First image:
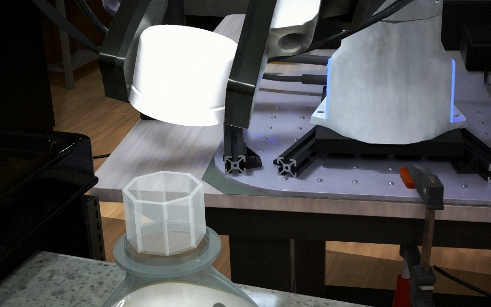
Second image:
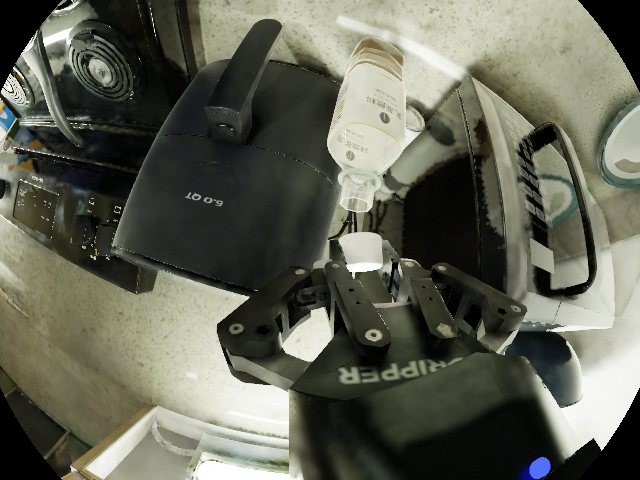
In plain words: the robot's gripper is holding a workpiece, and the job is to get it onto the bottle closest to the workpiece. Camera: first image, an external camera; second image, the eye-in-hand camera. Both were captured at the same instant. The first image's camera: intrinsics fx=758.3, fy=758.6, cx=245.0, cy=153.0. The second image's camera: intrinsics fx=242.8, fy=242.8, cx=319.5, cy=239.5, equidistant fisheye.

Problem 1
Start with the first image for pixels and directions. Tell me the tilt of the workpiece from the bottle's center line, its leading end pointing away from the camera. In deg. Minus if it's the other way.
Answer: +2
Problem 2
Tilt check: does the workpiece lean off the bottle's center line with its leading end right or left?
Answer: left
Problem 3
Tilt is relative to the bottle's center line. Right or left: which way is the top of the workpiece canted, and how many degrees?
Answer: Right, 12 degrees
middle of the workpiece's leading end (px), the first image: (180, 106)
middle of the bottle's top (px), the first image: (162, 186)
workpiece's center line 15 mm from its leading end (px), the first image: (188, 55)
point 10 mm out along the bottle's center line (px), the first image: (160, 155)
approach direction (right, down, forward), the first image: [0.03, 0.92, 0.39]
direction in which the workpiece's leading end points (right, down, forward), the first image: [-0.19, 0.90, 0.39]
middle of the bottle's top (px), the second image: (355, 205)
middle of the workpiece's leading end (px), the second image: (359, 239)
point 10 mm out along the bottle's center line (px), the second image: (353, 217)
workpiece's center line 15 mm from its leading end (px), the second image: (361, 260)
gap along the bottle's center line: 25.2 mm
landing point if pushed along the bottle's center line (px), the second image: (365, 206)
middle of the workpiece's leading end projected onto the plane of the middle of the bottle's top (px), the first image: (185, 186)
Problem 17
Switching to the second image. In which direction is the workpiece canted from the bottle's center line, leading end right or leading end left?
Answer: left
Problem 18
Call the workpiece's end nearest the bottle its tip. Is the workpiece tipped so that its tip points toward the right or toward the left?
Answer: Its tip points toward the left.
